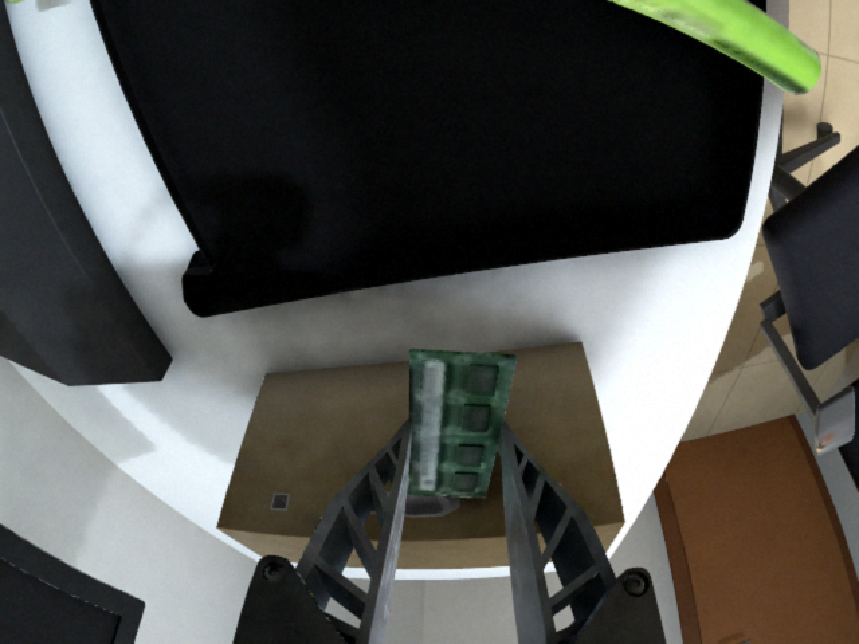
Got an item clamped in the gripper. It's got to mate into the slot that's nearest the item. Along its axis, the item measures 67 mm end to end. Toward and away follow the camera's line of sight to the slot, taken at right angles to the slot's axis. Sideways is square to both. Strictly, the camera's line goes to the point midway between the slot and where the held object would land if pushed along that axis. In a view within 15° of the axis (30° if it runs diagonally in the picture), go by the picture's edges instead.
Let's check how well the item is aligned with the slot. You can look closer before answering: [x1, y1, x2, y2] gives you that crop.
[370, 210, 720, 560]
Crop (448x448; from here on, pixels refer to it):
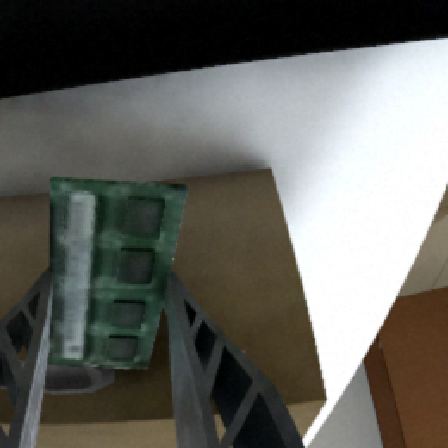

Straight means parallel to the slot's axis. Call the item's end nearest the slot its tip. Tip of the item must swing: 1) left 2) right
2
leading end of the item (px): (98, 366)

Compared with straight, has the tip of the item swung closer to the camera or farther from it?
closer

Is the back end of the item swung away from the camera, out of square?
Yes
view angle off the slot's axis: 26°
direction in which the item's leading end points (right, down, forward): [-0.04, 0.84, 0.54]
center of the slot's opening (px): (45, 376)
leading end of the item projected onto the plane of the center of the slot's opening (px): (100, 373)

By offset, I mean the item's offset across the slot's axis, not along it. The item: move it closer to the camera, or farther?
Farther

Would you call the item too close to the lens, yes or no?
Yes
